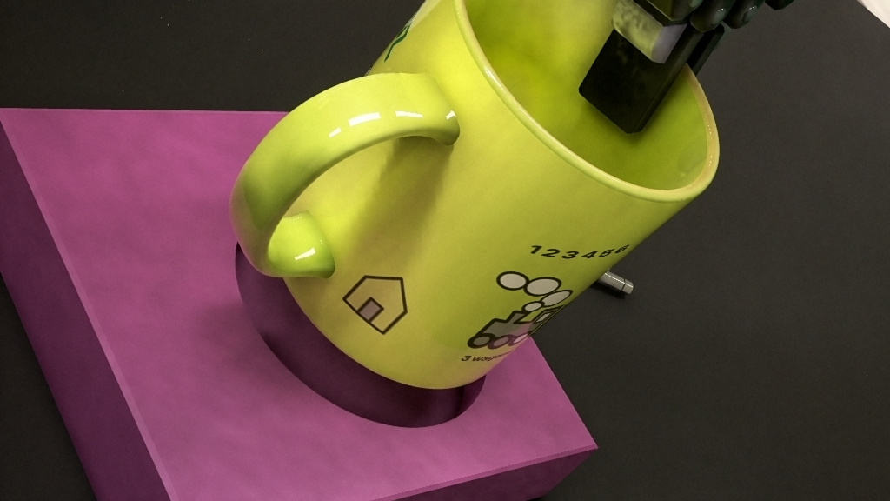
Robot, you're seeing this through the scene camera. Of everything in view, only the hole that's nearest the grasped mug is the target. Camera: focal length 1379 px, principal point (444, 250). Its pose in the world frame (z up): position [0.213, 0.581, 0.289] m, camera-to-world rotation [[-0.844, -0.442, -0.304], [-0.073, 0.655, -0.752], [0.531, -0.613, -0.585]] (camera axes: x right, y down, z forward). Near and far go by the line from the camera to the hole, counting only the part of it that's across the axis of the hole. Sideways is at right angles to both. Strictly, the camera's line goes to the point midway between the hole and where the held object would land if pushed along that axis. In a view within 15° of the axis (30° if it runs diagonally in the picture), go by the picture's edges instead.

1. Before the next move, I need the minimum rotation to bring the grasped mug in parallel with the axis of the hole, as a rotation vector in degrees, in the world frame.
[3, 3, 0]

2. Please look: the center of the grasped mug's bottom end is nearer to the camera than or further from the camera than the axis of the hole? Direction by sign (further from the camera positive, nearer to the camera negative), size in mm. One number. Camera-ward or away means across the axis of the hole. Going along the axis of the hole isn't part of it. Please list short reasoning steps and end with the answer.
Lower end at (390, 268), hole at (366, 304)
Gap along the axis ≈ 8.3 mm
Pushed straight in, it lands at (376, 285)
Its miss has a component of 21.3 px further from the camera
Scale that way ≈ 2.13 px/mm
Offset = 21.3 / 2.13 = 10.0 mm
Answer: 10.0

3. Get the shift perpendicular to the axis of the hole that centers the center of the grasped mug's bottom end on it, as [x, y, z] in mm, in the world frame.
[2.3, 9.8, 0.0]

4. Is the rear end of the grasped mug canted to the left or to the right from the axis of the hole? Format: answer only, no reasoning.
right

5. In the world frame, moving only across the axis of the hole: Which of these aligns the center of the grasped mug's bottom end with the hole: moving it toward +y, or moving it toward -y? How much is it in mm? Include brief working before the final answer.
Move to the right ≈ 1.3 mm, along [-0.94, 0.35, 0.00]
Move further from the camera ≈ -10.0 mm, along [-0.35, -0.94, 0.00]
y: 1.3 × 0.35 + -10.0 × -0.94 = 9.9 mm
Answer: +y, 9.9 mm

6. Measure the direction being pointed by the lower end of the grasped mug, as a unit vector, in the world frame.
[0.04, -0.05, -1.00]

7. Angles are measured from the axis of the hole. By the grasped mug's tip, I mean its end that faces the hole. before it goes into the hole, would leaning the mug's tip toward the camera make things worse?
no

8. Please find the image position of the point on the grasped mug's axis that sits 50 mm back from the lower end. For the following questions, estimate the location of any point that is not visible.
(489, 168)

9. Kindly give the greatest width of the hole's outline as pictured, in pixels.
290 px

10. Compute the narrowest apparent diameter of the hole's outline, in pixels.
186 px

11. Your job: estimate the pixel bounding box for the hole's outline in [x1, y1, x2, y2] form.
[235, 192, 487, 427]

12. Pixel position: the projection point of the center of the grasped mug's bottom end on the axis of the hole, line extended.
(380, 287)
